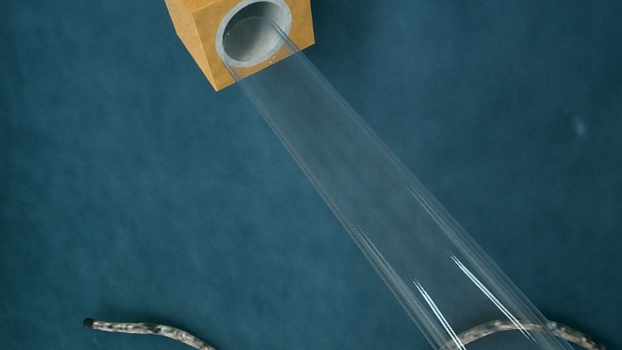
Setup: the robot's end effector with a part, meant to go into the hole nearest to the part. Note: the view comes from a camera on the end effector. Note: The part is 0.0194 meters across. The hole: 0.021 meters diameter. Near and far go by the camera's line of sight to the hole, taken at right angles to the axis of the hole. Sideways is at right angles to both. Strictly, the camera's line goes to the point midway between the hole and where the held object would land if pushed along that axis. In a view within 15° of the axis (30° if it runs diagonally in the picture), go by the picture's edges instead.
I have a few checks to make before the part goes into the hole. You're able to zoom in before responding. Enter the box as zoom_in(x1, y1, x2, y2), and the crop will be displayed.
zoom_in(110, 0, 450, 340)
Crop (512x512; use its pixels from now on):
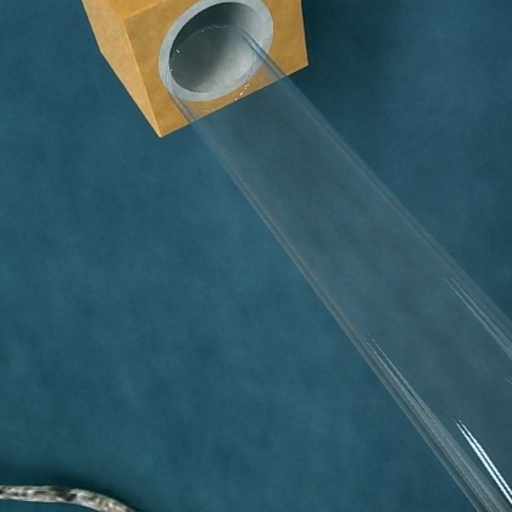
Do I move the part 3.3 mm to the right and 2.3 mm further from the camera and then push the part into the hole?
Not yet. Tilt the part's rear end 6.0 degrees further from the camera, pivoting on its leading end. Then make that move, and guide it straight in.
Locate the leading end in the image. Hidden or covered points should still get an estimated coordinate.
(211, 69)
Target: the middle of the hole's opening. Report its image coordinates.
(217, 48)
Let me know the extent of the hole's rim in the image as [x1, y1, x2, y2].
[168, 1, 263, 92]
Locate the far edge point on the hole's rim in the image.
(239, 77)
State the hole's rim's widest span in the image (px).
106 px
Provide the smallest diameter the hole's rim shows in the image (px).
76 px
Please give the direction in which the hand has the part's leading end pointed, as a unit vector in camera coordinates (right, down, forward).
[-0.48, -0.64, 0.60]
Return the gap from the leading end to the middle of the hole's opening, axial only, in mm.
5.5 mm
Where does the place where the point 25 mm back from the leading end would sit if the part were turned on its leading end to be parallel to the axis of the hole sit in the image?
(275, 151)
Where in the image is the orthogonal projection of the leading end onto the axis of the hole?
(230, 65)
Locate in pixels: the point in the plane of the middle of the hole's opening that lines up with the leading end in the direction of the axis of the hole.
(199, 52)
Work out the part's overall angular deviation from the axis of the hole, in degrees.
6.1 degrees
